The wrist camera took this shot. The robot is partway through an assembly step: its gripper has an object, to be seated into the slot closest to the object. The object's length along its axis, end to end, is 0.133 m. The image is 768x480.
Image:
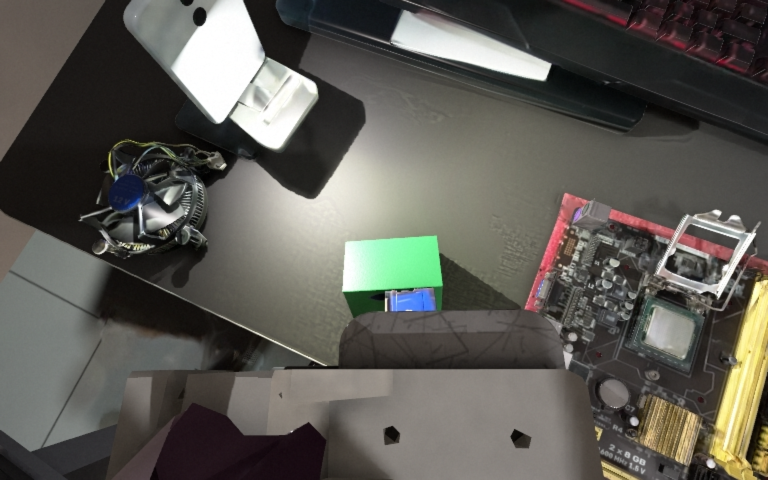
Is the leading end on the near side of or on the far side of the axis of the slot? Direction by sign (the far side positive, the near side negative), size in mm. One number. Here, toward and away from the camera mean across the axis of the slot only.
-13.0
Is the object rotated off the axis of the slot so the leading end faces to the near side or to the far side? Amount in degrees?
14.5° to the far side
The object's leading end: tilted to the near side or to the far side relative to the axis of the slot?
Far side
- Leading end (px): (409, 290)
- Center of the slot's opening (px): (396, 296)
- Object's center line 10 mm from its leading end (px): (410, 302)
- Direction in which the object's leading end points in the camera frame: [0.01, -0.63, 0.78]
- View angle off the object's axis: 47.0°
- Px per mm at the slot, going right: 1.4
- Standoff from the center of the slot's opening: 3.1 mm
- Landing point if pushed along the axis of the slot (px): (409, 286)
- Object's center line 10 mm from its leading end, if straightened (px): (410, 304)
